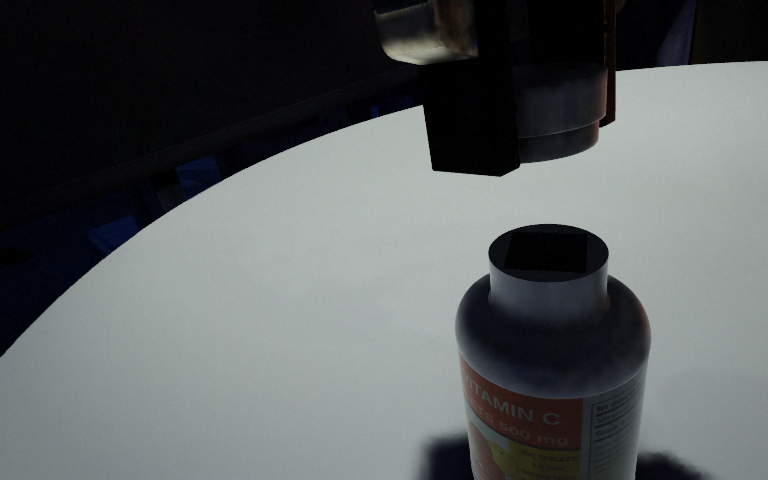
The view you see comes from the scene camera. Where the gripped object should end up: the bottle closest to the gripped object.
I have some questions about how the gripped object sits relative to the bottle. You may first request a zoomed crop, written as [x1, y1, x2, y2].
[400, 0, 710, 310]
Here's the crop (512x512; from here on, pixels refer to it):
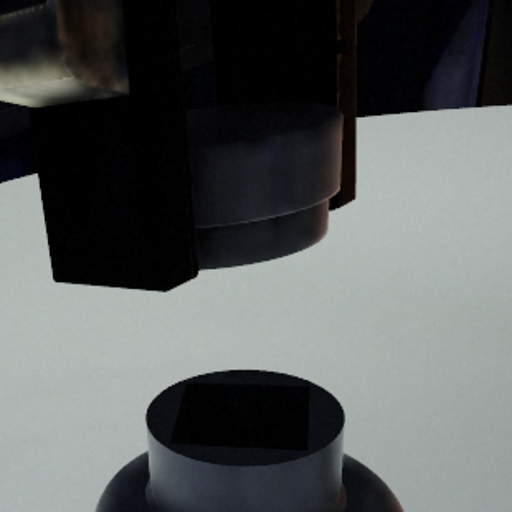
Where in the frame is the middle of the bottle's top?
[241, 413]
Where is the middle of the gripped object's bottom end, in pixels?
[203, 235]
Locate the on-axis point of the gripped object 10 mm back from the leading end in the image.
[201, 171]
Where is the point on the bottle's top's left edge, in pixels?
[145, 414]
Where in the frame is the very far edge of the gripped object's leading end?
[205, 208]
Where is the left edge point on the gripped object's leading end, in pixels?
[90, 244]
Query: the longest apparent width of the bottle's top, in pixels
197
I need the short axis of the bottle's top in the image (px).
96
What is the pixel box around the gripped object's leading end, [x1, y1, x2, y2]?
[89, 206, 327, 271]
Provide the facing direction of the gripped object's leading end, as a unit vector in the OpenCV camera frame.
[0.15, 0.90, 0.41]
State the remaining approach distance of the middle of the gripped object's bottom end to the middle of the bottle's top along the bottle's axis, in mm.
30.1 mm
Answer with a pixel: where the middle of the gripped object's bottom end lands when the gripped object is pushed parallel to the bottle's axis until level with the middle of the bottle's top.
[209, 399]
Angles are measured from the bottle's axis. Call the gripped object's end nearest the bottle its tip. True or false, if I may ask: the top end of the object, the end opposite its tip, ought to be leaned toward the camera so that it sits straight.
True
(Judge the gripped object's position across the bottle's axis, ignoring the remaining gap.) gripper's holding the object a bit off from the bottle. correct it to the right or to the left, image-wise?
to the right
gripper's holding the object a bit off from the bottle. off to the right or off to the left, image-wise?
to the left
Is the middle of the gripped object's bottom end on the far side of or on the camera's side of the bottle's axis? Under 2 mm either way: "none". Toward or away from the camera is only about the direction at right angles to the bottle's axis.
far side
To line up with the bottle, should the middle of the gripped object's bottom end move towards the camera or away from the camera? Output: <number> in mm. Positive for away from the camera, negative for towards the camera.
-5.0
